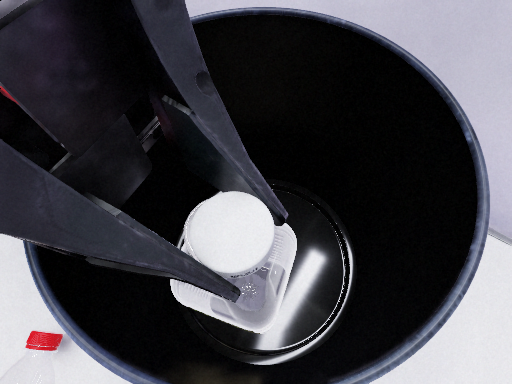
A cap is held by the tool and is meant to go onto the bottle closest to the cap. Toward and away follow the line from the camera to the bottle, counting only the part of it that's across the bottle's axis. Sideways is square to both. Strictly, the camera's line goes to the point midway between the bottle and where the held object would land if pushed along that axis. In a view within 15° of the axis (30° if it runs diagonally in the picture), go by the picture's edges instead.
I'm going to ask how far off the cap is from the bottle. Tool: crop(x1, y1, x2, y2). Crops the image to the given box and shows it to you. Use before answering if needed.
crop(130, 170, 310, 350)
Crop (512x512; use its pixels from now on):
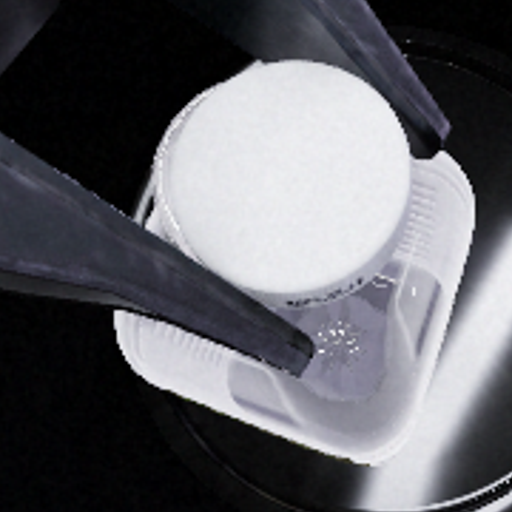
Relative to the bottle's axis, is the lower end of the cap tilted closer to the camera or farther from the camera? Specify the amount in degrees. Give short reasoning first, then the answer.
If it were straight, the cap would be seen about 19° from end-on
It's seen about 19° from end-on
Its back end leans 19 - 19 = 0°
Final answer: 0°
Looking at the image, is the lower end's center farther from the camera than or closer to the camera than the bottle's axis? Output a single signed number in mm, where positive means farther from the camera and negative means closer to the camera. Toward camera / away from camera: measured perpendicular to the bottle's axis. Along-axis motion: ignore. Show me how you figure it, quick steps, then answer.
Lower end at [298, 191], bottle at [252, 162]
Gap along the axis ≈ 0.3 mm
Pushed straight on, it lands at [298, 191]
Its miss has a component of 45.7 px closer to the camera
Scale that way ≈ 5.34 px/mm
Offset = 45.7 / 5.34 = 8.6 mm
Final answer: -8.6
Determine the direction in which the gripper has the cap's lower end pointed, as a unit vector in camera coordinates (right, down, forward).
[0.06, 0.44, 0.89]
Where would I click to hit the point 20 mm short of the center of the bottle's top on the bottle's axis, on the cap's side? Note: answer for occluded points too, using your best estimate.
[230, 119]
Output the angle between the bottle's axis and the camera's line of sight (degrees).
22°
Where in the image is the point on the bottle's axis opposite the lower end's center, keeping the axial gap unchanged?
[251, 162]
